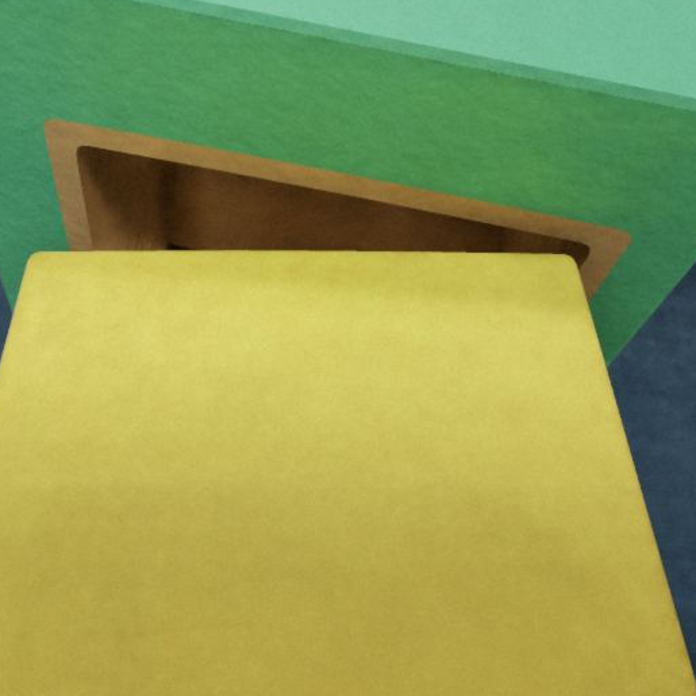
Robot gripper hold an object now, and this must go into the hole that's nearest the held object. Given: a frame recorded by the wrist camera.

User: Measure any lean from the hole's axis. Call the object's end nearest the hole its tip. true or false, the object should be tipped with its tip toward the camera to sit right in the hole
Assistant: true

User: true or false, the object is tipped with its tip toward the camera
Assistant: false

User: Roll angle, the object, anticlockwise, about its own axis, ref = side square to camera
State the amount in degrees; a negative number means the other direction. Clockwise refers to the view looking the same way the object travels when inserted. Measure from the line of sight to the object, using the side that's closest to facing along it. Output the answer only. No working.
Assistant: -1

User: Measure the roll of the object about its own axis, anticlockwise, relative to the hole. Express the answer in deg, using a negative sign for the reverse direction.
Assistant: 6

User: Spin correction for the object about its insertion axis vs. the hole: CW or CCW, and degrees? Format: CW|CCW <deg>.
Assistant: CW 6

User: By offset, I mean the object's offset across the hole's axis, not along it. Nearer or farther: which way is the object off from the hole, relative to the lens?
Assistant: Nearer

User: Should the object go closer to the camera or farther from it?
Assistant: Farther
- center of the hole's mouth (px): x=305, y=331
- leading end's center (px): x=299, y=401
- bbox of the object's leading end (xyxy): [27, 242, 576, 506]
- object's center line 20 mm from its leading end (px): x=299, y=519
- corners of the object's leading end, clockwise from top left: x=27, y=242, x=576, y=247, x=479, y=506, x=112, y=504
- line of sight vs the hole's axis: 59°
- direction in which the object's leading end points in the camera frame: [-0.01, -0.74, 0.67]
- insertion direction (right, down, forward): [0.17, -0.80, 0.58]
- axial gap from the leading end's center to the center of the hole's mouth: 13.4 mm
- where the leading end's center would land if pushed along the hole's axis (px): x=312, y=330
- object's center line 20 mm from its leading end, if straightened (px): x=275, y=523
